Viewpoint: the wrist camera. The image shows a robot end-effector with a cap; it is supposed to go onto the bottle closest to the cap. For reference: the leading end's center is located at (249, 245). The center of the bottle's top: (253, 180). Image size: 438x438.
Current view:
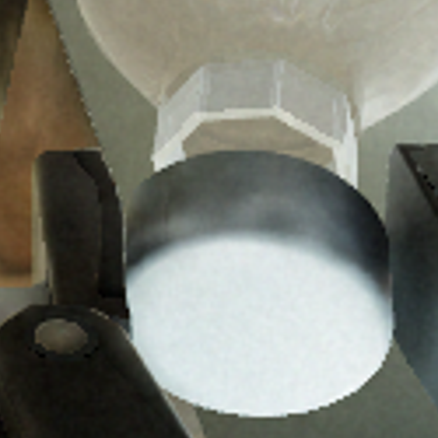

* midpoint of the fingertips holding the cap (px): (243, 225)
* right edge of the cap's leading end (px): (388, 258)
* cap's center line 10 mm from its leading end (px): (246, 311)
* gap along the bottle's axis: 13 mm
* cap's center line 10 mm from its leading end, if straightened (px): (244, 312)
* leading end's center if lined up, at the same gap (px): (247, 262)
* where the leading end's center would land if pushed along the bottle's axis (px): (255, 163)
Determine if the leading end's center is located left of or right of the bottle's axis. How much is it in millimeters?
0 mm
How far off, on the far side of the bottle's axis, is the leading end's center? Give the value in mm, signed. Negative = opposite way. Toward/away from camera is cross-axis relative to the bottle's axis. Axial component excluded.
-3
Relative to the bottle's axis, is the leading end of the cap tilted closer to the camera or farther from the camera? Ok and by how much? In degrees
farther, 0.9 deg
